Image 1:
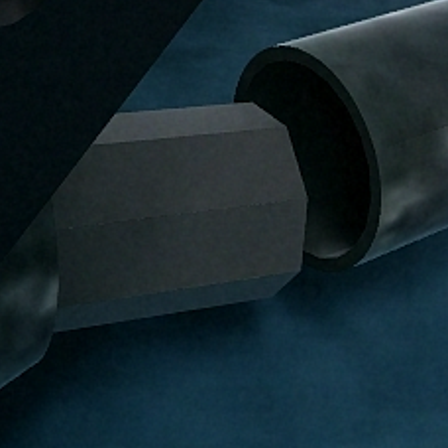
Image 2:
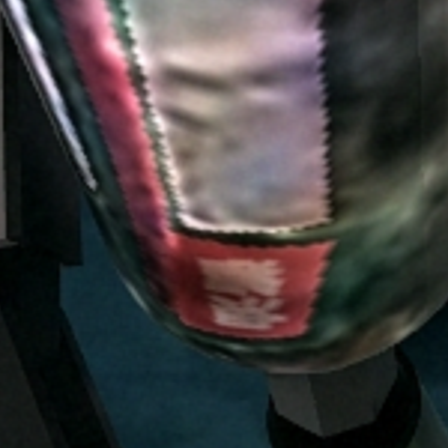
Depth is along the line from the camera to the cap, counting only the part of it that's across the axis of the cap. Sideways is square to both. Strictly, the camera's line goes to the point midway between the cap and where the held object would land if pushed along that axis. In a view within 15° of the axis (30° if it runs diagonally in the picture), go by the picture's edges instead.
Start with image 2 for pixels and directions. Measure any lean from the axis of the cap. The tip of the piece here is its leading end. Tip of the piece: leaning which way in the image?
Left
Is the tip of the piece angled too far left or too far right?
Too far left
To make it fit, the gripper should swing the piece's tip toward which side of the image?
Right
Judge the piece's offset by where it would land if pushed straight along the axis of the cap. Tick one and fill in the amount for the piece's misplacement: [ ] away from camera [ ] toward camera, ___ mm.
Away from camera, 3.2 mm
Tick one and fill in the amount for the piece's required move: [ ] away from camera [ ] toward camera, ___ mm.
Toward camera, 3.2 mm
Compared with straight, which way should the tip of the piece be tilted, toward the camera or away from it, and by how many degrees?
Toward the camera, 9°
